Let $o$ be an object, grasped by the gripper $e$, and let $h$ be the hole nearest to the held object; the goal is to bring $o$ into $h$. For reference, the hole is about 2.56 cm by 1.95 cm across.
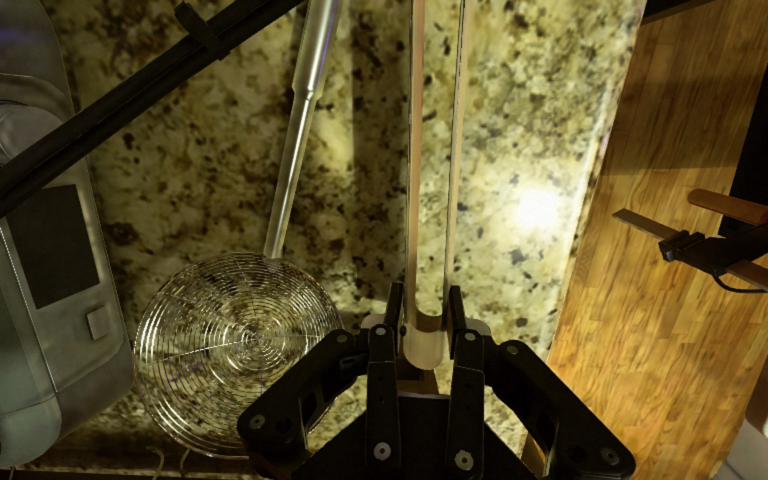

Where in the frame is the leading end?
(425, 359)
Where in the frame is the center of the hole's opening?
(403, 369)
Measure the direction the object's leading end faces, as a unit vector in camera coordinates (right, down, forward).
[0.00, 0.94, 0.34]
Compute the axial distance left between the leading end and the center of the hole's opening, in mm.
13.3
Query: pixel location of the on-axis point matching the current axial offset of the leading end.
(405, 352)
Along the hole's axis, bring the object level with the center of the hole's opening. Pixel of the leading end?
(423, 376)
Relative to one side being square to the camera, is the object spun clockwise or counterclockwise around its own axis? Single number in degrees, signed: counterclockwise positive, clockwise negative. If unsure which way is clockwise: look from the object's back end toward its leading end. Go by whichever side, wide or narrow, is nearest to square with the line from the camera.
-10.9
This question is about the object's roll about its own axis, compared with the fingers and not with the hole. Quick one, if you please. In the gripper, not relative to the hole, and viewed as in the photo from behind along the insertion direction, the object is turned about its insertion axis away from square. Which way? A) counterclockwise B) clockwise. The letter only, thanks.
B
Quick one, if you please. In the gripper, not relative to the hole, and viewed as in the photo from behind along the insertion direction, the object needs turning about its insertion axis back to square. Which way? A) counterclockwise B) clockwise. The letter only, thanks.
A
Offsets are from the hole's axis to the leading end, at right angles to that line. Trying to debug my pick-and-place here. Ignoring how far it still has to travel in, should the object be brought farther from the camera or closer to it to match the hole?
Farther
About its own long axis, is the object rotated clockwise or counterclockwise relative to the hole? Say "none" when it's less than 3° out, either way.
Clockwise
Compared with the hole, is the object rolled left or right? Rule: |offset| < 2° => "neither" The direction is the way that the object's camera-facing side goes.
Left
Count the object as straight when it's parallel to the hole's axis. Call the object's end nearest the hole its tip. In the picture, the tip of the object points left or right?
right
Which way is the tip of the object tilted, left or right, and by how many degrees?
Right, 3.7 degrees
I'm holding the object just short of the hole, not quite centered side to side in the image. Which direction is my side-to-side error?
Rightward.
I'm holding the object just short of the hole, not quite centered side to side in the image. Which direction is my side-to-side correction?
Leftward.
